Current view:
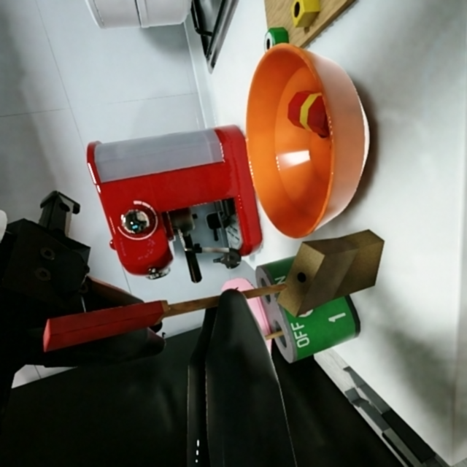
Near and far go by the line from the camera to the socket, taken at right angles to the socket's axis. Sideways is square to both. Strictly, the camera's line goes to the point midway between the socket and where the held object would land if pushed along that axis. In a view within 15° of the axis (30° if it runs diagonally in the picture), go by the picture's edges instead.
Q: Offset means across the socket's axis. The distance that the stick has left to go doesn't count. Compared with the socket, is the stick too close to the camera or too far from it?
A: Too far
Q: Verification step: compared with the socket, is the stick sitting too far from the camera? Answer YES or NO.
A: YES
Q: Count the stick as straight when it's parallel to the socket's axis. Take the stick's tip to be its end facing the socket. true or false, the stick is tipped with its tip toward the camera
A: false
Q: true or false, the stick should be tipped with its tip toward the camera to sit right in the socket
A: true
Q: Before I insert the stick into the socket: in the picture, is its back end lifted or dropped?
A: Lifted
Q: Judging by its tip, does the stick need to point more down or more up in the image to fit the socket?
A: up
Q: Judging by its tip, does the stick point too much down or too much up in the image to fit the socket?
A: down
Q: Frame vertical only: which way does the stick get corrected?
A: Toward the top
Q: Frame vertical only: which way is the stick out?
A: Toward the bottom
